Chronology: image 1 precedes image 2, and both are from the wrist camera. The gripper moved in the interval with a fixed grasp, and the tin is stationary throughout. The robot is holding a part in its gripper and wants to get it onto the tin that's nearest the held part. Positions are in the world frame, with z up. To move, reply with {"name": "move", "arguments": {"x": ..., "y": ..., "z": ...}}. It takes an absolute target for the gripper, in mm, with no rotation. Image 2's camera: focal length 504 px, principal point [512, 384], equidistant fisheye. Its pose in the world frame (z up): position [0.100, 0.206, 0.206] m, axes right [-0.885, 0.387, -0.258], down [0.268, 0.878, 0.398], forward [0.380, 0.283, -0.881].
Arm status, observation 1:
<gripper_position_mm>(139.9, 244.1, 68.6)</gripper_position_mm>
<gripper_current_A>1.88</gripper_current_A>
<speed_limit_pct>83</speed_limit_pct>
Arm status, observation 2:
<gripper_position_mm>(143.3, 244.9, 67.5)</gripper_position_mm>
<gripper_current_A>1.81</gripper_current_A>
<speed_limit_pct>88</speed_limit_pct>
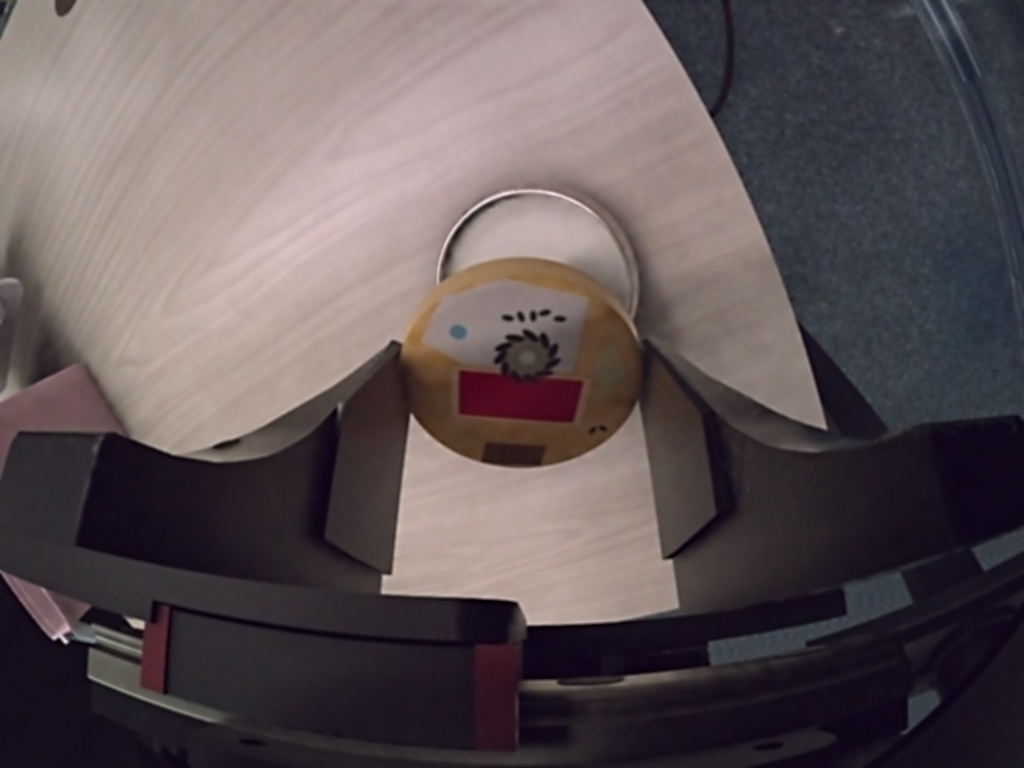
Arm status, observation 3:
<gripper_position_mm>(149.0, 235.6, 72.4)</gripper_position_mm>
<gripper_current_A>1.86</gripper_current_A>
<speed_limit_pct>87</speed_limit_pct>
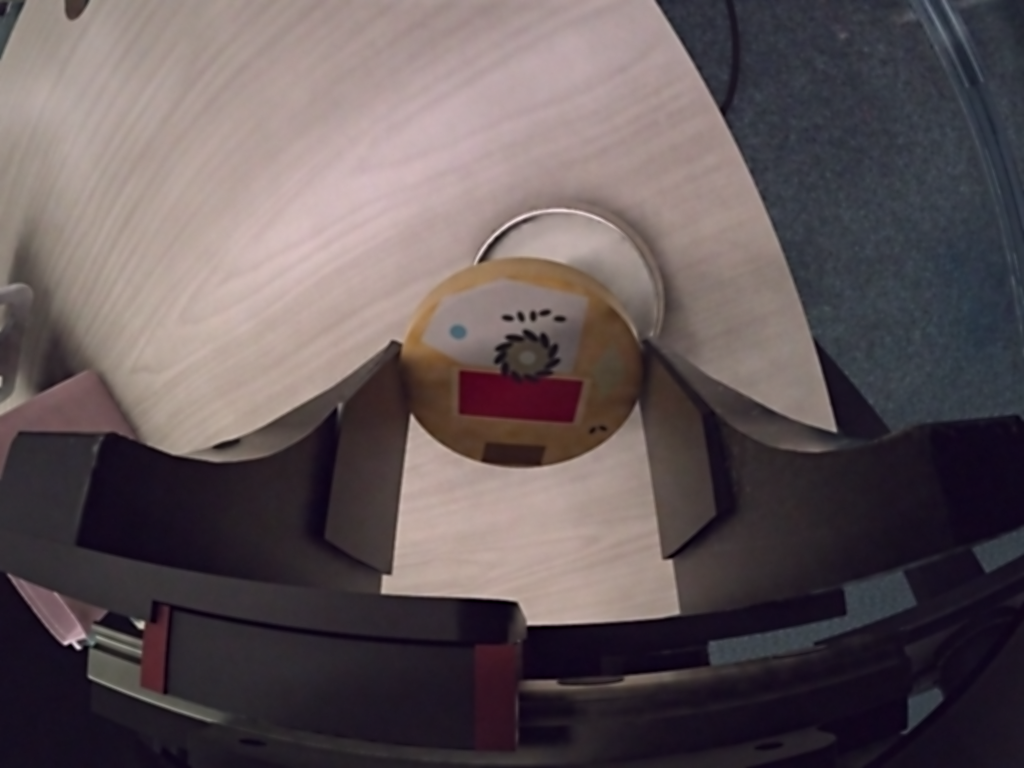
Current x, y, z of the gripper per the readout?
(149.0, 235.6, 72.4)
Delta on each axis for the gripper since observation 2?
(5.7, -9.3, 4.9)
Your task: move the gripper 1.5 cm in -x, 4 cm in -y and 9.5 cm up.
{"name": "move", "arguments": {"x": 134.0, "y": 195.6, "z": 167.4}}
